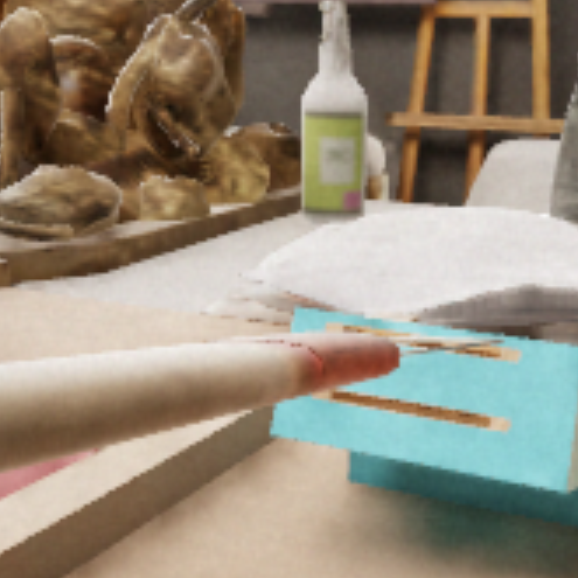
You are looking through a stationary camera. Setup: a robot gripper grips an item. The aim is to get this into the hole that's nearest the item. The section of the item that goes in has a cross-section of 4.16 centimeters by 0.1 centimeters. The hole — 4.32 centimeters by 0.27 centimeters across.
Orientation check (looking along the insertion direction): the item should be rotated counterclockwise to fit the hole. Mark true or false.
False

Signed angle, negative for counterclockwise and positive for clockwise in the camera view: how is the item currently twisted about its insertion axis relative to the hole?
-7°

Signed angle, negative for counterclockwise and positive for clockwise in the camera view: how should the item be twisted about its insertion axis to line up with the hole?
7°

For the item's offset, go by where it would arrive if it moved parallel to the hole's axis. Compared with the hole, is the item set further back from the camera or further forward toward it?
Further forward

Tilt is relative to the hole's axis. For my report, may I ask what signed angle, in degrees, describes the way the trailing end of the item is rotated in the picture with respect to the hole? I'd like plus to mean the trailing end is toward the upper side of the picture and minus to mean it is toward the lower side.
-9°

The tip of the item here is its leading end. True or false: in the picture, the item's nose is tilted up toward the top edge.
True

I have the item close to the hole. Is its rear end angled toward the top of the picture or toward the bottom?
Bottom
